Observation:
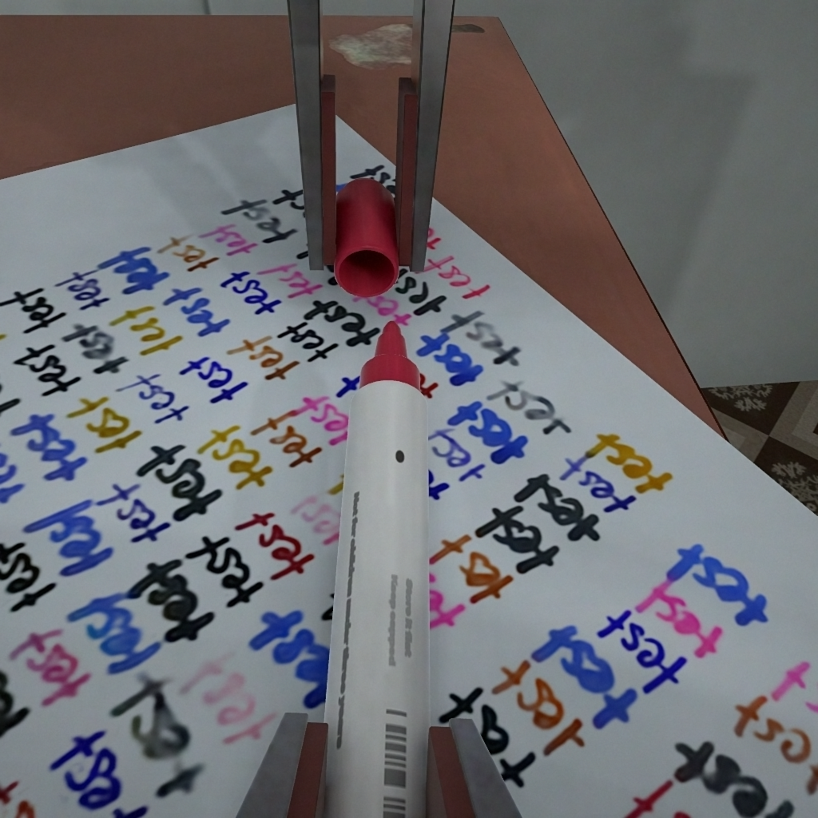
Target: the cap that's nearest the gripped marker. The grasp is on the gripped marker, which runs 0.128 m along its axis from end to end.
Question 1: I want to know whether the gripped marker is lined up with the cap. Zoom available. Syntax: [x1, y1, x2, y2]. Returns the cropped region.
[270, 210, 530, 470]
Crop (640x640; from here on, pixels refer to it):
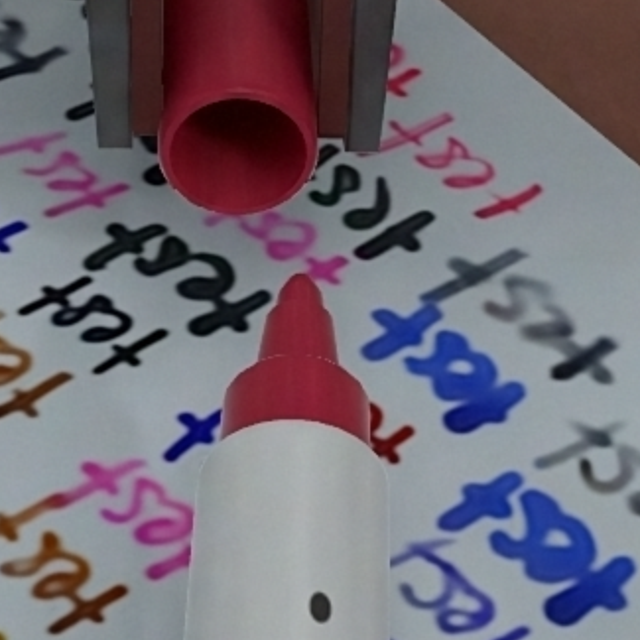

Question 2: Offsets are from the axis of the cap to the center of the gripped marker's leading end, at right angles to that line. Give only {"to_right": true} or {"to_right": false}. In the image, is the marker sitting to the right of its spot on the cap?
{"to_right": true}

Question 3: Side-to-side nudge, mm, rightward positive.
-5.6 mm
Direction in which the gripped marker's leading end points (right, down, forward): [0.01, -0.74, 0.67]
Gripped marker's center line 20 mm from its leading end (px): [295, 426]
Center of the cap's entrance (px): [238, 155]
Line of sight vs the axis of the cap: 38 degrees
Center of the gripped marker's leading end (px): [301, 276]
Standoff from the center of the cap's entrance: 19.2 mm

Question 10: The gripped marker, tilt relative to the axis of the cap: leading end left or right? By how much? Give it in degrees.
4 degrees right

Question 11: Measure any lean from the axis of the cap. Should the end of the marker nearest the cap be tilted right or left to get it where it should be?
left
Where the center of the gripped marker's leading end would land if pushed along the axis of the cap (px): [293, 151]
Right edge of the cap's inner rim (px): [307, 152]
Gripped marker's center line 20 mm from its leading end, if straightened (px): [310, 425]
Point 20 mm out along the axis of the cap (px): [242, 286]
